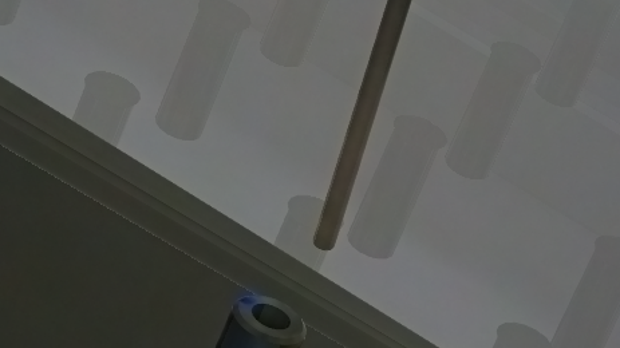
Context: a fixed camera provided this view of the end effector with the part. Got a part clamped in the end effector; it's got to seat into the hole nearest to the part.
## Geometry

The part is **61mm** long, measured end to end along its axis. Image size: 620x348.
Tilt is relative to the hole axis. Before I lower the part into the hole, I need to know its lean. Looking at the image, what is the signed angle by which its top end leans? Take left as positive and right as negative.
5°
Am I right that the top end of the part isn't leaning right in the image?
Yes
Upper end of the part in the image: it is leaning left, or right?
left
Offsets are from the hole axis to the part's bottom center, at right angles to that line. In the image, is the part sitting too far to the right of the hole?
Yes
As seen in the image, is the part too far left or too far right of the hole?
Too far right
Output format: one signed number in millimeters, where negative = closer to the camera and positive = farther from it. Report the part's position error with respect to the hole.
2.8
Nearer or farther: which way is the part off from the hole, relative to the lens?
Farther
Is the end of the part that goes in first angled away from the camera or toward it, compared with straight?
toward
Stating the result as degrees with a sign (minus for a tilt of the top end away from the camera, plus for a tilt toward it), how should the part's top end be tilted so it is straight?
+3°
